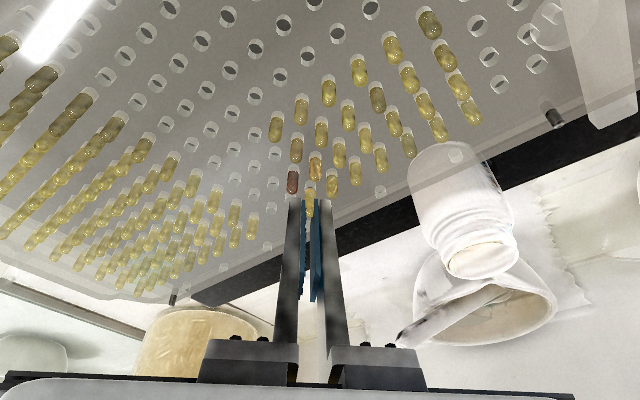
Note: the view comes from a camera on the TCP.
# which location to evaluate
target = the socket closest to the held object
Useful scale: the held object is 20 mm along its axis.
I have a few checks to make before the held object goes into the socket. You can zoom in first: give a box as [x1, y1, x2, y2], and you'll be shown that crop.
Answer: [270, 150, 370, 250]
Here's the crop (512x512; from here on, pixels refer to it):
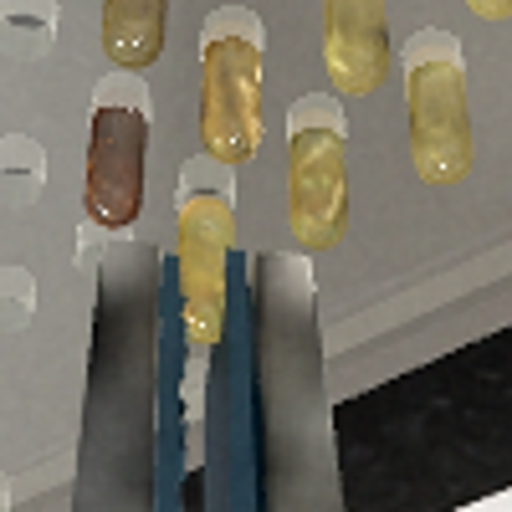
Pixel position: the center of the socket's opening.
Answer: (205, 207)
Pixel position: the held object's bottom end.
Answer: (206, 204)
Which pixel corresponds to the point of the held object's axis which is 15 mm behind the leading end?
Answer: (203, 305)
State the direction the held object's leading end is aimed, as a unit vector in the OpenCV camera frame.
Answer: [0.00, -0.72, 0.70]
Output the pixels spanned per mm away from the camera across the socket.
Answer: 6.2
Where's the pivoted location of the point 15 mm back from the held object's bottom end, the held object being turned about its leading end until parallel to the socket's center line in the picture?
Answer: (203, 306)
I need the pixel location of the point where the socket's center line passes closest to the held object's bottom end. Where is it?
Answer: (205, 236)
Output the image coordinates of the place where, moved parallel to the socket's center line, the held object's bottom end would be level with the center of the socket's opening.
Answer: (207, 175)
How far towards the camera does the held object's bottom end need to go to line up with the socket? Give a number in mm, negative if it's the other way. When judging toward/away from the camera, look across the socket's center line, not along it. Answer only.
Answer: -5
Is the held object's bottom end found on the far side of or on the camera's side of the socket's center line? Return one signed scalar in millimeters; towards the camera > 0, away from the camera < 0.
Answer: 5
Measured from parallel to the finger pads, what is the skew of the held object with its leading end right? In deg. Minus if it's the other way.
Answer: 0.0
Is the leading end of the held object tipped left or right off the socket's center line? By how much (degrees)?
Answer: 0.0°
